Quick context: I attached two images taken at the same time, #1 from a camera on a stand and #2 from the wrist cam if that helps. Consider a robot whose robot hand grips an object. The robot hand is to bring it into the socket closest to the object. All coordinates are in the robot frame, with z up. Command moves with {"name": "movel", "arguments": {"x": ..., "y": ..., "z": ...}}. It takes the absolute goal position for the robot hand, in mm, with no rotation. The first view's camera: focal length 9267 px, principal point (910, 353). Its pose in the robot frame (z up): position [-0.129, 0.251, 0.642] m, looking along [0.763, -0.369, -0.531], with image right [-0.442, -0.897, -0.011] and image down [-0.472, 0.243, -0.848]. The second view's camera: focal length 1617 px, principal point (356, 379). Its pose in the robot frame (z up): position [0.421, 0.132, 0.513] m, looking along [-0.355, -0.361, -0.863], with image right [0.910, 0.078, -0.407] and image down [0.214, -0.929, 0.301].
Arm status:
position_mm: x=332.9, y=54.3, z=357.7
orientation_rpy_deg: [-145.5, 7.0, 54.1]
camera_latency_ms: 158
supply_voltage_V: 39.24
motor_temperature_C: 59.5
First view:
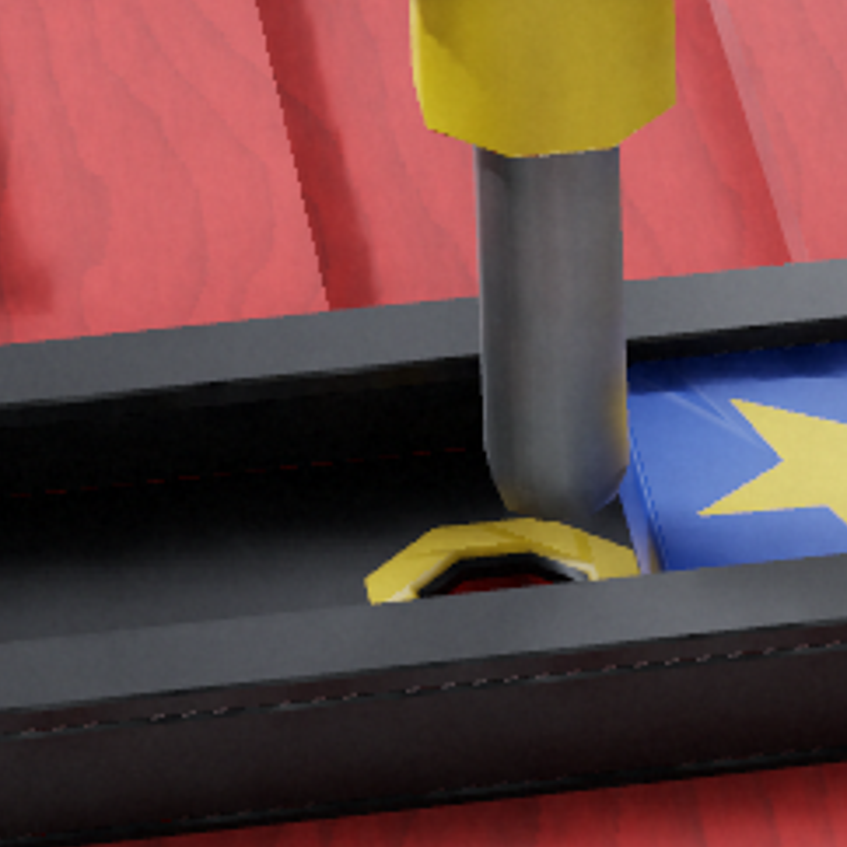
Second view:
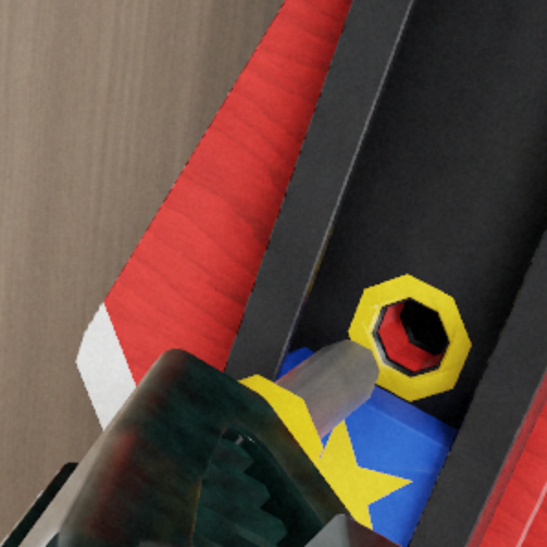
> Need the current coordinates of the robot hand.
x=332.9, y=54.3, z=357.7
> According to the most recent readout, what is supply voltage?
39.24 V
